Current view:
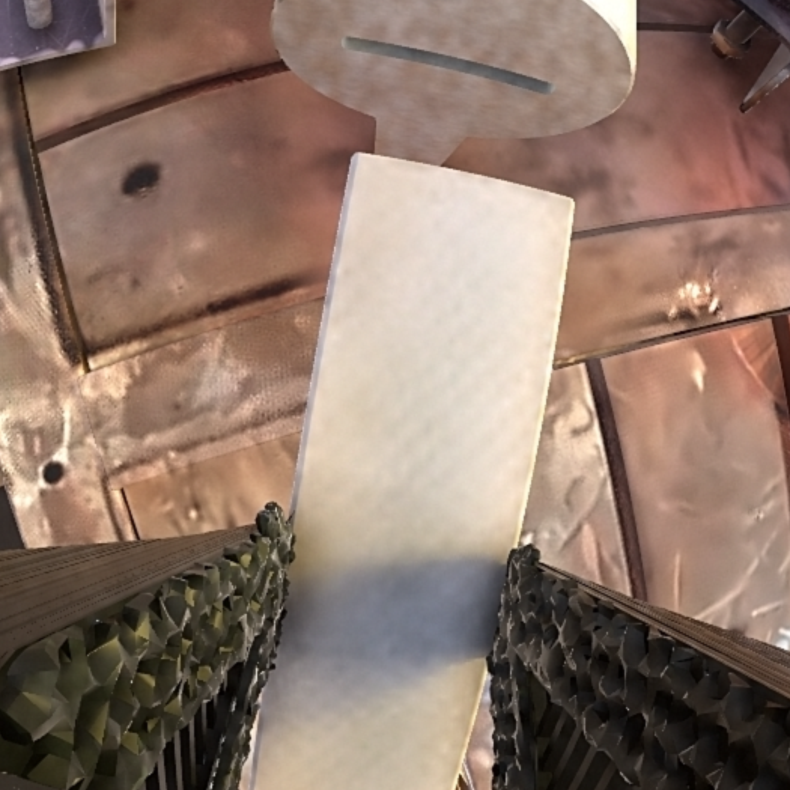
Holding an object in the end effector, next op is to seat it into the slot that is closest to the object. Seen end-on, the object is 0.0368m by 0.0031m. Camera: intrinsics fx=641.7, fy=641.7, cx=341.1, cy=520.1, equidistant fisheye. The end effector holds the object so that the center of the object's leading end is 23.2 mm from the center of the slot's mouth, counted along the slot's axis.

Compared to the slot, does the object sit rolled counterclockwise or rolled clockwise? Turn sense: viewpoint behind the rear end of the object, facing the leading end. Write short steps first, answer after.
Across its leading end, its midline runs from [353, 154] to [572, 201]
Matched to the slot, that would run from [354, 151] to [570, 203]
So it's rolled about 4° counterclockwise
So: Counterclockwise

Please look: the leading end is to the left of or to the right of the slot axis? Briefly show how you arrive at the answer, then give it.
Leading end at [465, 174], slot at [450, 62]
Gap along the axis ≈ 23.2 mm
Pushed straight in, it lands at [481, 58]
Its miss has a component of 30.4 px right
Scale that way ≈ 5.85 px/mm
Offset = 30.4 / 5.85 = 5.2 mm
So: Right

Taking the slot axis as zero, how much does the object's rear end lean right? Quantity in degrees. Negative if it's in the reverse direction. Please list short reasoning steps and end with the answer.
Leading end at [465, 174]
50 mm back along its center line: [414, 478]
If it were straight, that would be at [416, 478]
The difference has a component of 2.1 px left
At about 6.4 px/mm, that's 2.1 / 6.4 = 0.3 mm
Its rear end leans asin(0.3 / 50) = 0° that way
So: 0

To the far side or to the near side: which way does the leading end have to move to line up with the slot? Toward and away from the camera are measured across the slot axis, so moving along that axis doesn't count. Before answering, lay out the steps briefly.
Leading end at [465, 174], slot at [450, 62]
Gap along the axis ≈ 23.2 mm
Pushed straight in, it lands at [481, 58]
Its miss has a component of 8.8 px to the near side
Scale that way ≈ 2.85 px/mm
Offset = 8.8 / 2.85 = 3.1 mm
So: Far side

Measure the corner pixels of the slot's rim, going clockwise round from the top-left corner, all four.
[341, 35], [558, 85], [549, 95], [340, 48]

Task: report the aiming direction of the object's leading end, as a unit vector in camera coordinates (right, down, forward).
[0.17, -0.97, -0.16]

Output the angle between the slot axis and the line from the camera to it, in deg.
58
